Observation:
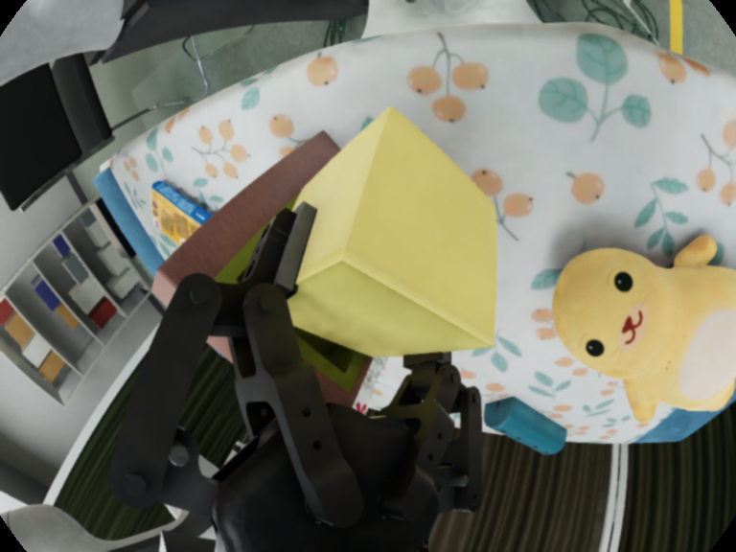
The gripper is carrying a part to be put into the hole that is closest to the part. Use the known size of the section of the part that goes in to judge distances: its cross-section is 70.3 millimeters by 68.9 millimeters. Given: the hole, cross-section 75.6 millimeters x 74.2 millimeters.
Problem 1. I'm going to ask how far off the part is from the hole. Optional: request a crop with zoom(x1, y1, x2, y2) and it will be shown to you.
zoom(100, 30, 480, 410)
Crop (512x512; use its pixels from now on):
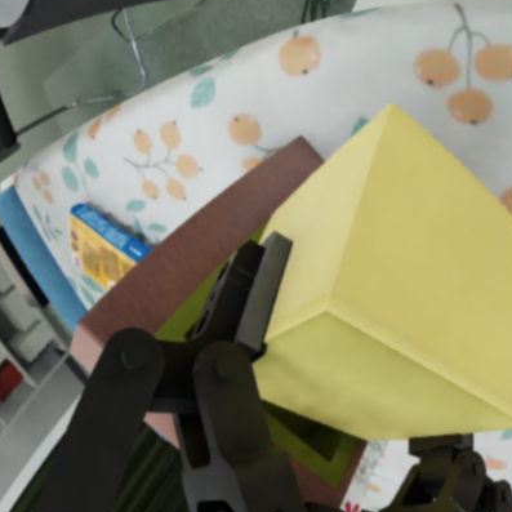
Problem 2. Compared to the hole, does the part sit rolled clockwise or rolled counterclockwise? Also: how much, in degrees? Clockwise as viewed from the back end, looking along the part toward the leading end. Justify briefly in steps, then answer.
Across its leading end, its midline runs from (237, 284) to (384, 362)
Matched to the hole, that would run from (251, 262) to (377, 384)
So it's rolled about 17° counterclockwise
So: Counterclockwise, 17°
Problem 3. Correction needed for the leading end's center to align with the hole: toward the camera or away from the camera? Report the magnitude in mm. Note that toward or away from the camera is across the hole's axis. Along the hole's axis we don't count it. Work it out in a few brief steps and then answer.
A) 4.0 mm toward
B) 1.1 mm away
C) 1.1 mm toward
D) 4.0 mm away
Leading end at (317, 327), hole at (304, 336)
Gap along the axis ≈ 14.2 mm
Pushed straight in, it lands at (296, 337)
Its miss has a component of 7.4 px toward the camera
Scale that way ≈ 1.87 px/mm
Offset = 7.4 / 1.87 = 4.0 mm
So: D
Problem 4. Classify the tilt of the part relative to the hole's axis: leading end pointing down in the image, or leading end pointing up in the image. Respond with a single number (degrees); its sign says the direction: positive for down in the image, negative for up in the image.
-1
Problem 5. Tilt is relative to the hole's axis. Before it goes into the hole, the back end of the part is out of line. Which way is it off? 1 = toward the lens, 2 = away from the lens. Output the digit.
1
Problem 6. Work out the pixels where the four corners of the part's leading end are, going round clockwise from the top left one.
(269, 213), (397, 295), (368, 441), (203, 373)
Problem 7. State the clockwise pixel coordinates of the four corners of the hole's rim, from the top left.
(284, 223), (388, 336), (330, 463), (182, 336)
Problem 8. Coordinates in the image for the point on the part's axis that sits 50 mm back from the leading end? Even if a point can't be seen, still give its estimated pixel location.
(410, 284)
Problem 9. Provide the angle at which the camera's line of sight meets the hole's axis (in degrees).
40°
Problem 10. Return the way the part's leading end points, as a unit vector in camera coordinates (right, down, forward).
[-0.62, 0.24, 0.75]
